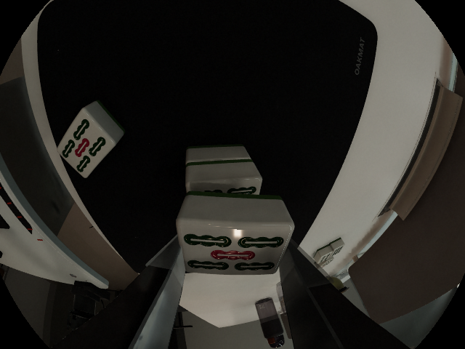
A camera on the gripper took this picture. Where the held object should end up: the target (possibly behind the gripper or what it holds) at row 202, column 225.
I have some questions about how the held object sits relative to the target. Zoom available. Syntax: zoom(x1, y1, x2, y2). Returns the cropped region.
zoom(130, 130, 310, 310)
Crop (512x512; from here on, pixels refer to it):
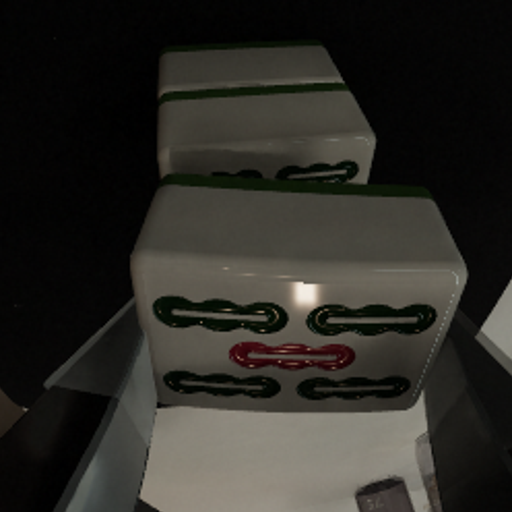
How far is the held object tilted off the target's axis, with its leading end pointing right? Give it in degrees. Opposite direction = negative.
+8
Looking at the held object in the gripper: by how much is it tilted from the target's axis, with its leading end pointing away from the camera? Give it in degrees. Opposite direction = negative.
+14
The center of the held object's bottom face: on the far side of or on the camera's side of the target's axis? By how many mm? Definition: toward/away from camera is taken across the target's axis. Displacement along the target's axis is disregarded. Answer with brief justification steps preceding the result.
Leading end at [290, 259], target at [270, 205]
Gap along the axis ≈ 19.7 mm
Pushed straight on, it lands at [270, 183]
Its miss has a component of 22.0 px towards the camera
Scale that way ≈ 3.41 px/mm
Offset = 22.0 / 3.41 = 6.5 mm
Final answer: 6.5 mm to the camera's side
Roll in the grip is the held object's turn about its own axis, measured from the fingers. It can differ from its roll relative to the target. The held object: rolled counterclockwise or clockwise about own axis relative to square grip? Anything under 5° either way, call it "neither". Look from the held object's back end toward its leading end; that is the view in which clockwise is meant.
neither
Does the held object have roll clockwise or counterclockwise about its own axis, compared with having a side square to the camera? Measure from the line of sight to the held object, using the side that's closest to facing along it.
clockwise
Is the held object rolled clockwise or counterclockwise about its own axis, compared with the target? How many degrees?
1° clockwise
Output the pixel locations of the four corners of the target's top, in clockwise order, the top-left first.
[160, 151], [382, 137], [354, 244], [172, 262]
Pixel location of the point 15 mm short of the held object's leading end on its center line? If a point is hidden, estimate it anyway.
[293, 322]
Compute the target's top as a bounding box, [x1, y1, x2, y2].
[160, 137, 382, 262]
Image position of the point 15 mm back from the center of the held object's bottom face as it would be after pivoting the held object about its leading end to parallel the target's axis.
[310, 333]
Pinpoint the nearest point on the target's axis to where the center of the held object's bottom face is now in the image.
[289, 281]
